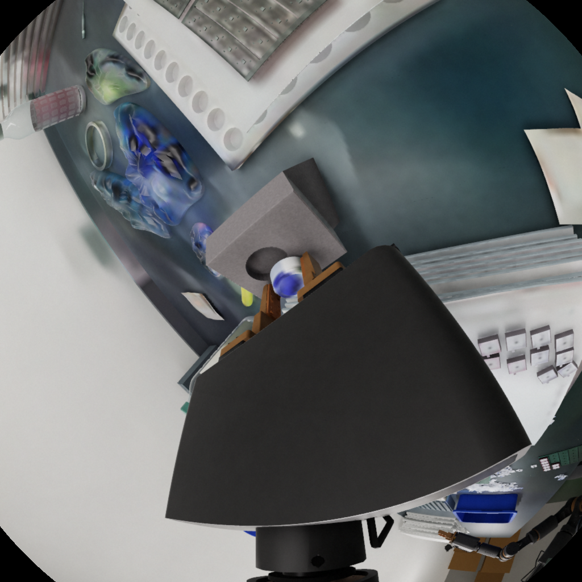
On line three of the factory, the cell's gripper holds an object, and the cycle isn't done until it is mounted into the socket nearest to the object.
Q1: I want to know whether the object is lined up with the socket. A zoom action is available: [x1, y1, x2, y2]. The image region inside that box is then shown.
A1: [200, 180, 340, 320]
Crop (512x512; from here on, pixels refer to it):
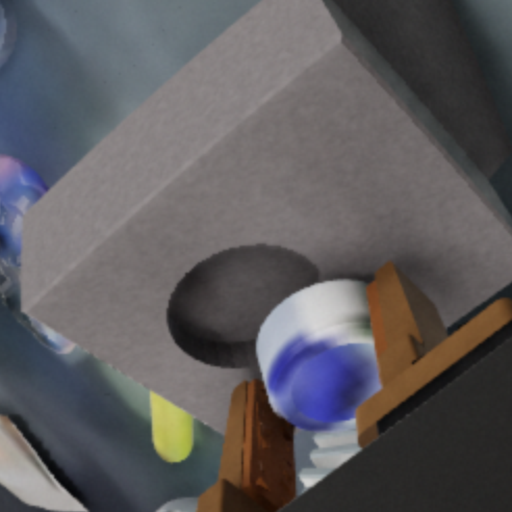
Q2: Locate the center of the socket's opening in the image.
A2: (248, 309)
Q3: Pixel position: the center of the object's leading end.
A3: (330, 337)
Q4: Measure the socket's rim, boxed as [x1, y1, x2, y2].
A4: [167, 244, 327, 368]
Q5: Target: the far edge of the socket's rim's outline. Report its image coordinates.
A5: (267, 363)
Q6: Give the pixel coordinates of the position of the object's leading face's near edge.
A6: (315, 284)
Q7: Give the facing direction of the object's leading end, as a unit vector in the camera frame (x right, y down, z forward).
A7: [-0.24, -0.73, 0.64]
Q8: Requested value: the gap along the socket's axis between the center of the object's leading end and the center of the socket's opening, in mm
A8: 3 mm
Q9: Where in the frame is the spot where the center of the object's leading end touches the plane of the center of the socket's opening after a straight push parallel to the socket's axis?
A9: (326, 328)
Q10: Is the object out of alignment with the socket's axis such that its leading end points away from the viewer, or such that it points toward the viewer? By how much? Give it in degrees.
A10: 0°
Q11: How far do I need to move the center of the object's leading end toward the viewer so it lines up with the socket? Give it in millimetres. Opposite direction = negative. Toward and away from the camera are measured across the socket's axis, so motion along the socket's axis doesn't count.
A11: 12
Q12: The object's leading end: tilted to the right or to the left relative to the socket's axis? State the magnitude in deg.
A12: 0°
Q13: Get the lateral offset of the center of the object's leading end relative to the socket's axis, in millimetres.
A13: 19 mm
